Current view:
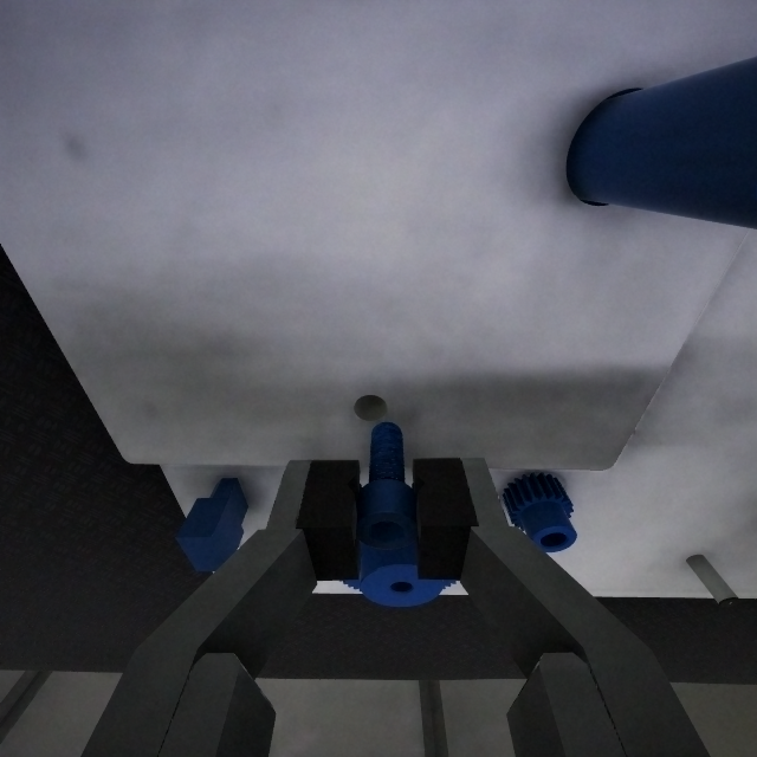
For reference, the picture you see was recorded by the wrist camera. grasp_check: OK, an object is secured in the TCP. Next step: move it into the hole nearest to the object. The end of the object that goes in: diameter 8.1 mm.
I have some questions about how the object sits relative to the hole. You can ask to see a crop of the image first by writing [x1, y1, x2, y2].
[300, 350, 490, 540]
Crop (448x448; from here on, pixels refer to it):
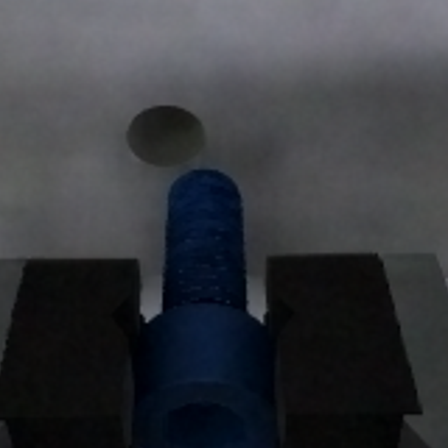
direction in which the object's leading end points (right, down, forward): [0.02, -0.55, 0.83]
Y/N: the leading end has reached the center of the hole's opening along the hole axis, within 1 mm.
no
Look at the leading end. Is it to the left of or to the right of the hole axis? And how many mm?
4 mm right
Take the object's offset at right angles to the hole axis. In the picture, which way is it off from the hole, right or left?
right
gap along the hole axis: 6 mm
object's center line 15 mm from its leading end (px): (204, 304)
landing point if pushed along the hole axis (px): (203, 161)
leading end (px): (204, 196)
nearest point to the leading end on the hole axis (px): (164, 173)
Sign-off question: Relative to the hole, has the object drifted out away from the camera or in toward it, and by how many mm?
Out away from the camera, 3 mm
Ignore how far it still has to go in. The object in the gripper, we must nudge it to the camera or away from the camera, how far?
To the camera, 3 mm.
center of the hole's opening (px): (166, 138)
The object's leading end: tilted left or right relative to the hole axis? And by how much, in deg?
1 degree right
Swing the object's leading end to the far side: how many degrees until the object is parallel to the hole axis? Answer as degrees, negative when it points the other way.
1
